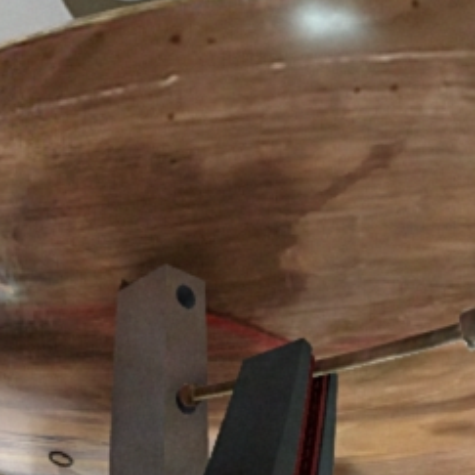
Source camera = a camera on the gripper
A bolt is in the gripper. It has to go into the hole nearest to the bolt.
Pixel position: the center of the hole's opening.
(186, 400)

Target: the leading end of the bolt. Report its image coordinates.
(185, 395)

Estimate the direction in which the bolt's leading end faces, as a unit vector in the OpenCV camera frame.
[-0.66, 0.29, 0.70]

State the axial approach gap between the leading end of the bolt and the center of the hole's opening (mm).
0.4

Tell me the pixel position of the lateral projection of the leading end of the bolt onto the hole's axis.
(187, 400)

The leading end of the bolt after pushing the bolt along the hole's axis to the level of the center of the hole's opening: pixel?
(185, 395)

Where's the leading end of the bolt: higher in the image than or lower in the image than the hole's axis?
Higher

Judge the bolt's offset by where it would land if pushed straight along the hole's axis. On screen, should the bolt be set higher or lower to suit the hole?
lower

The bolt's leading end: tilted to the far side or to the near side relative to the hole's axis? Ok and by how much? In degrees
1 deg to the far side

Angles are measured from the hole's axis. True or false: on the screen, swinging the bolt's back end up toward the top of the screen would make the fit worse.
False

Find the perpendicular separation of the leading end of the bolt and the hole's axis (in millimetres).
1.9
